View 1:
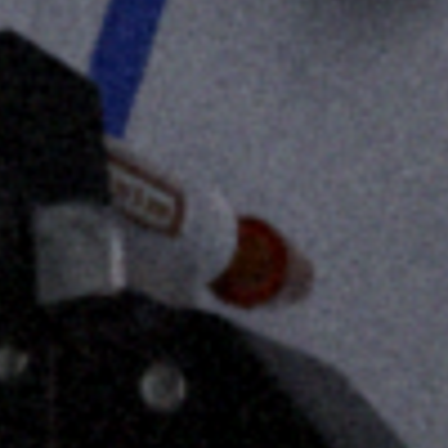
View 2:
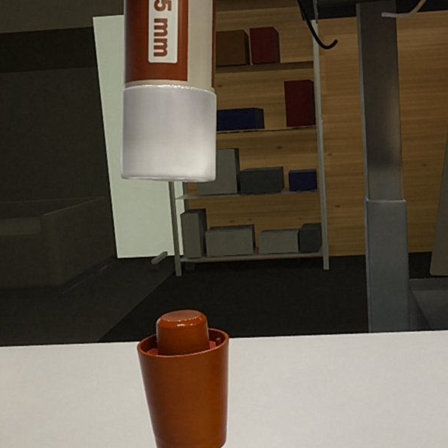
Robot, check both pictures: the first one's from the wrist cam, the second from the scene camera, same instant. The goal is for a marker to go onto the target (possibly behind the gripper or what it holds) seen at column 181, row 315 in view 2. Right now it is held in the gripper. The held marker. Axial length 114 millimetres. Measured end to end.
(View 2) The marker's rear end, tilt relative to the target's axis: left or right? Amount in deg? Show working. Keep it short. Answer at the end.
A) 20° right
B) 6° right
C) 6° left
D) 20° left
Leading end at (168, 179)
30 mm back along its center line: (170, 23)
If it were straight, that would be at (154, 19)
The difference has a component of 15.4 px right
At about 5.35 px/mm, that's 15.4 / 5.35 = 2.9 mm
Its rear end leans asin(2.9 / 30) = 6° that way, so its leading end points left
Final answer: B

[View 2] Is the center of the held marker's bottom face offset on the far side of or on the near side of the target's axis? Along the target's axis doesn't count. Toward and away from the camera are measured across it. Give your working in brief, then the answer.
View 2: leading end at (168, 179), target at (181, 315)
View 1: leading end at (192, 237), target at (232, 257)
Let g be the gap along the axis, d the offset away from view 2's camera, and s the offset to the right in view 2
s ≈ -0.2 mm
In view 2 it looks 26.2 mm out along the axis: 0.97 g + 0.26 d = 26.2
In view 1 it looks 7.6 mm out along the axis: 0.4 g + 0.88 d + 0.25 s = 7.6
Solving: g = 28.1 mm, d = -4.1 mm
Final answer: near side

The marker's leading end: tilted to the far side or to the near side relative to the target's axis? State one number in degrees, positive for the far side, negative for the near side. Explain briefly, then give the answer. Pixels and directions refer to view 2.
If it were straight, the marker would be seen about 87° from end-on
It's seen about 92° from end-on
Its rear end leans 92 - 87 = 5° to the far side, so its leading end points to the near side
Final answer: -5
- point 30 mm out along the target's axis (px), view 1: (166, 234)
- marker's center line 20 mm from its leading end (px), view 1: (131, 207)
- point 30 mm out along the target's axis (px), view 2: (168, 169)
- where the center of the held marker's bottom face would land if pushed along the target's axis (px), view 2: (180, 320)
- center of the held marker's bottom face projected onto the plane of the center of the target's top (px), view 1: (252, 259)

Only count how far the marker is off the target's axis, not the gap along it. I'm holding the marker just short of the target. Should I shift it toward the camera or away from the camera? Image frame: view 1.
I should shift it away from the camera.
